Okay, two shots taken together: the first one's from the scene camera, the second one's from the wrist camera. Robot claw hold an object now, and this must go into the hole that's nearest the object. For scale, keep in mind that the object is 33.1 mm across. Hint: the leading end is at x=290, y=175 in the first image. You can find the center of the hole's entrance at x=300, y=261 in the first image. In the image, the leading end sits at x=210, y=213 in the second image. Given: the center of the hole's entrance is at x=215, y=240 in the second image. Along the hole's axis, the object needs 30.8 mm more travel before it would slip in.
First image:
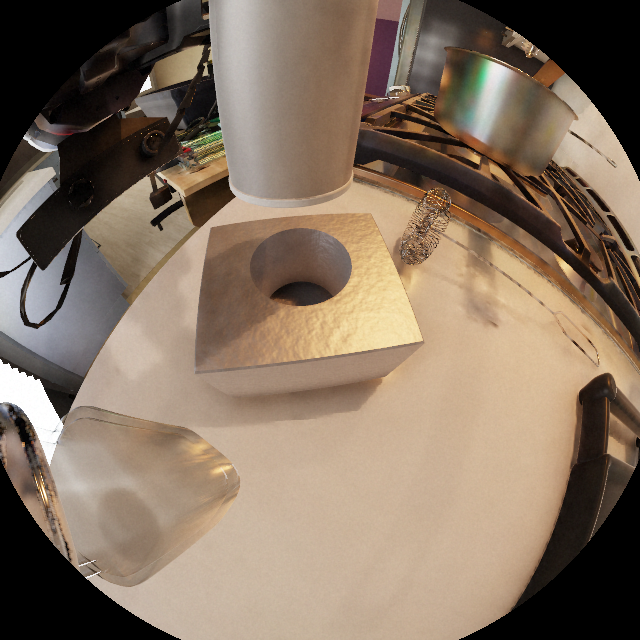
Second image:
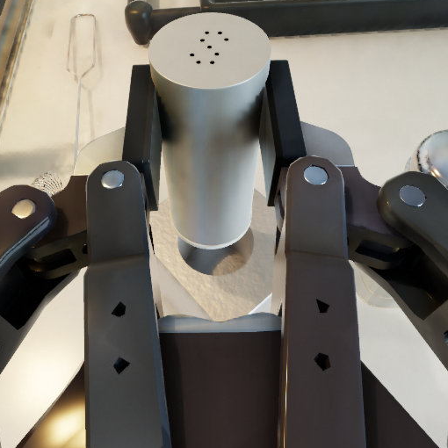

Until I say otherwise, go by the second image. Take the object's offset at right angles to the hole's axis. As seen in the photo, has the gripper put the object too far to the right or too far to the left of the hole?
It has put it too far to the left.
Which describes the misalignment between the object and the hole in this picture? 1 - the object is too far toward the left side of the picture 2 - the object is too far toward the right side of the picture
1
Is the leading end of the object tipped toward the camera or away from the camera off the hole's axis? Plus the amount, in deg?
away, 0.5°
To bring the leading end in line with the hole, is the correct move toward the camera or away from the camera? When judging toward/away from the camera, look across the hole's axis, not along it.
away
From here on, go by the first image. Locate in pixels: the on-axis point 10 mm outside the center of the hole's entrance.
x=300, y=240
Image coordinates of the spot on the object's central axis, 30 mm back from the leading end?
x=290, y=65
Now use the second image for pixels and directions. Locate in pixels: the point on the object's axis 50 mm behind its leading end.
x=210, y=127
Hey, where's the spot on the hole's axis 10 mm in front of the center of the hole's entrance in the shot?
x=216, y=229
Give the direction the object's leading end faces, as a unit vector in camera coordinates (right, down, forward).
[0.03, 0.60, 0.80]
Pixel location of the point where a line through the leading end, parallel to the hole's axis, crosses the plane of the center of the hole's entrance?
x=210, y=249
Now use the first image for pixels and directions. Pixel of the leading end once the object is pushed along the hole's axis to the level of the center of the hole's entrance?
x=293, y=251
